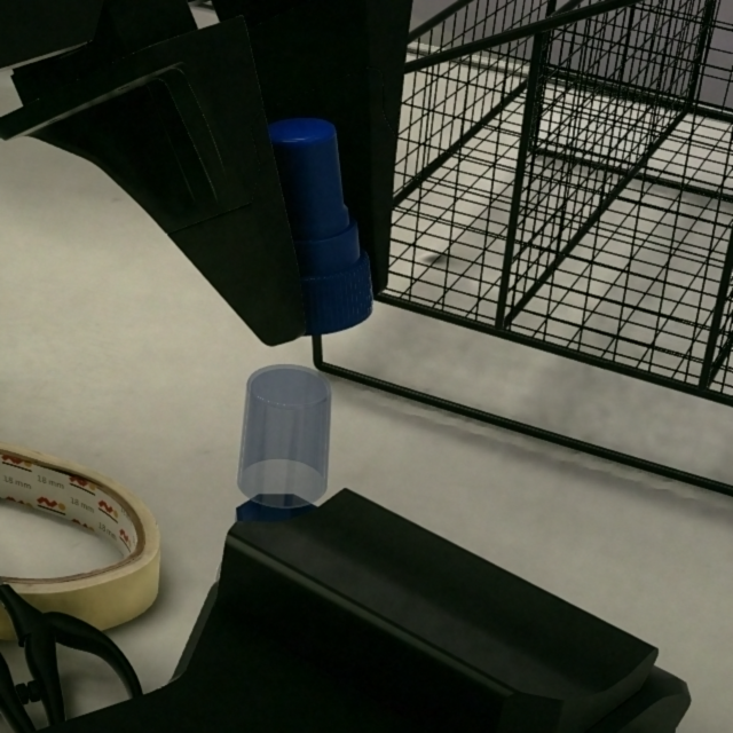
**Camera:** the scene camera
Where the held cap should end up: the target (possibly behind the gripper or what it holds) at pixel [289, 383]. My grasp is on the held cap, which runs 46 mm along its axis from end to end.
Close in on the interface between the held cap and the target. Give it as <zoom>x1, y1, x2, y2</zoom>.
<zoom>80, 50, 470, 440</zoom>
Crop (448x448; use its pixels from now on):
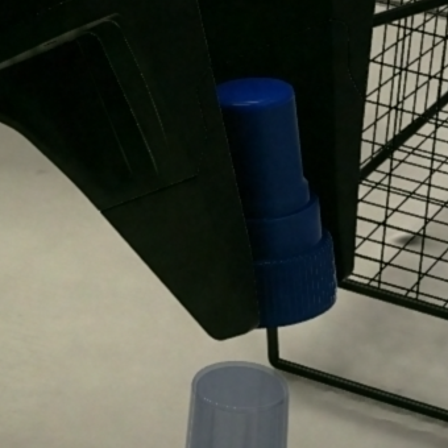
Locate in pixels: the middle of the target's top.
(240, 383)
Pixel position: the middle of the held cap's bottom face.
(268, 303)
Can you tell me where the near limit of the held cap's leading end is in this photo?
(265, 330)
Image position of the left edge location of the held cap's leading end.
(200, 307)
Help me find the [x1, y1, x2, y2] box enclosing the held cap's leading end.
[200, 277, 336, 330]
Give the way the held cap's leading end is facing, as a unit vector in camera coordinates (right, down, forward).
[0.07, 0.91, 0.41]
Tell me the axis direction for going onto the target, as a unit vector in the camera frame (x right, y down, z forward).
[-0.08, 0.86, 0.50]
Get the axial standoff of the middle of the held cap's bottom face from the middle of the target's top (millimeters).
20
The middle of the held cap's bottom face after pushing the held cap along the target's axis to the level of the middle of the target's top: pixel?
(262, 386)
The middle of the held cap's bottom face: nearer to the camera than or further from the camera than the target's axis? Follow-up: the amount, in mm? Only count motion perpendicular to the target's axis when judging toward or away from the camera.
0 mm
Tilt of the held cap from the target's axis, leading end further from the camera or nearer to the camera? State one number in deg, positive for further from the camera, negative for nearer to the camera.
-6
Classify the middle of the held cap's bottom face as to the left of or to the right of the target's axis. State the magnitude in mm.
4 mm right
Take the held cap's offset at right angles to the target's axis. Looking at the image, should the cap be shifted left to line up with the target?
Yes
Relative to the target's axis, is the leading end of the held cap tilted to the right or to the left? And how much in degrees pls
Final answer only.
9° right
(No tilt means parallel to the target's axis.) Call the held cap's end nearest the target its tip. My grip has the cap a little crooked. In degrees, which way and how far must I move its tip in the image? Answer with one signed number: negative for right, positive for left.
9°
